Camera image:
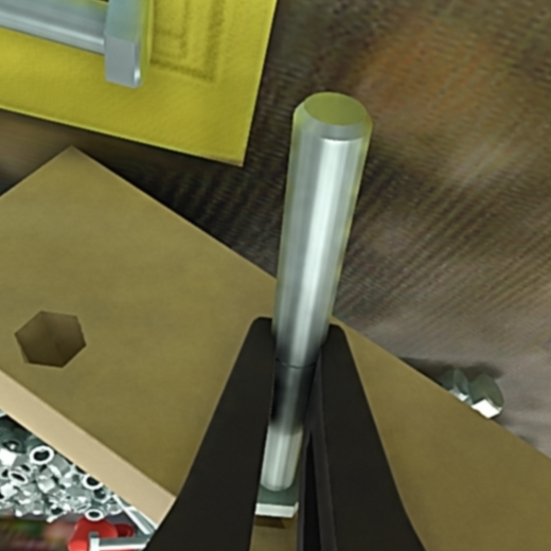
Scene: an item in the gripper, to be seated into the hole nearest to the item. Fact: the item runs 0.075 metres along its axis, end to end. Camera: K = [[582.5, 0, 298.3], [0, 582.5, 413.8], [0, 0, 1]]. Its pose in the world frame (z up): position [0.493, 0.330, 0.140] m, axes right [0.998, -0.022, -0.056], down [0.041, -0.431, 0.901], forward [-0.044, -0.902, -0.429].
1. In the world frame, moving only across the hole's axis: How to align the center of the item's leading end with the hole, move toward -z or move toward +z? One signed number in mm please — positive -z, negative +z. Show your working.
Move to the right ≈ 0.3 mm, along [0.94, -0.17, 0.28]
Move further from the camera ≈ 0.2 mm, along [0.28, -0.05, -0.96]
z: 0.3 × 0.28 + 0.2 × -0.96 = -0.1 mm
So: 0.1
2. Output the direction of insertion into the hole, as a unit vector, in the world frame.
[-0.18, -0.98, 0.00]
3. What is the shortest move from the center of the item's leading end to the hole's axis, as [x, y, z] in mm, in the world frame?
[0.4, -0.1, -0.1]
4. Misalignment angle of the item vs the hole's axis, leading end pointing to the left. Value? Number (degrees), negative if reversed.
-6
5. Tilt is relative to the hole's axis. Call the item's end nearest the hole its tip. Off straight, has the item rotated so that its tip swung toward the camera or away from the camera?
Toward the camera
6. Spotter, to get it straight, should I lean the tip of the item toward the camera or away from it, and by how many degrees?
Away from the camera, 9°
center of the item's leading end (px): [274, 487]
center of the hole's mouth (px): [272, 495]
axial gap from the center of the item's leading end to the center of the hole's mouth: 5.5 mm
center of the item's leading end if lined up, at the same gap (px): [275, 487]
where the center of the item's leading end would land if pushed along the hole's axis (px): [270, 495]
